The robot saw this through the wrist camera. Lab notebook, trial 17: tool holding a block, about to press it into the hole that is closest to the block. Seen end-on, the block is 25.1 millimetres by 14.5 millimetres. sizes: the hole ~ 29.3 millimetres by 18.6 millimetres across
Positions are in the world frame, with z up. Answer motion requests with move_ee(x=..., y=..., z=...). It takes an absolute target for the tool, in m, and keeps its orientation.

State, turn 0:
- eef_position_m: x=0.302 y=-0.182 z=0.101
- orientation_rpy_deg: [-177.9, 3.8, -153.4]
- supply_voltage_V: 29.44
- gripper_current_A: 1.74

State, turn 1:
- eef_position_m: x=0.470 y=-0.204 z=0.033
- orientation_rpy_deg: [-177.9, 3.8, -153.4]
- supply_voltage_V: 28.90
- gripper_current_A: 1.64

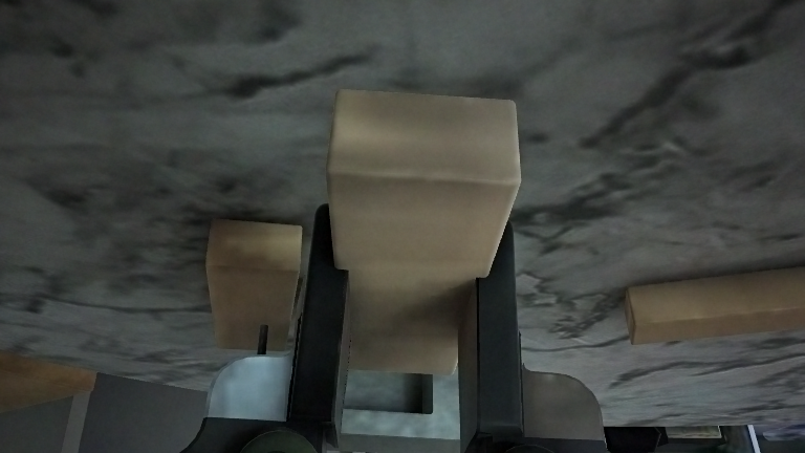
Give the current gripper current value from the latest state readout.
1.64 A
